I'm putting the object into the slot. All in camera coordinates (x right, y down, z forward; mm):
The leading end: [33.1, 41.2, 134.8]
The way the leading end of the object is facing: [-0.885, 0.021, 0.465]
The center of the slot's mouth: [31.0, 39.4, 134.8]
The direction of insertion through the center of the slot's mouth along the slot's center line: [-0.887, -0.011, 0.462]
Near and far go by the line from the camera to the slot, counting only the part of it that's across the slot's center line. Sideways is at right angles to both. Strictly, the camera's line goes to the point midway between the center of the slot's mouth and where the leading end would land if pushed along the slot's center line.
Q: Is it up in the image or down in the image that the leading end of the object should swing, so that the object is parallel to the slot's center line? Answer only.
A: up
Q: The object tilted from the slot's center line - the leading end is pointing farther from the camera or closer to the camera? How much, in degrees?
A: farther, 1°
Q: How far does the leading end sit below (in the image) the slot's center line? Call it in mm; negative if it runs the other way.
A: 2
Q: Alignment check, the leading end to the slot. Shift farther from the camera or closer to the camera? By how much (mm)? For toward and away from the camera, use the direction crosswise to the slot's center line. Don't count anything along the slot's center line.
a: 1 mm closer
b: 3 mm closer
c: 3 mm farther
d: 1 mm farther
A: a
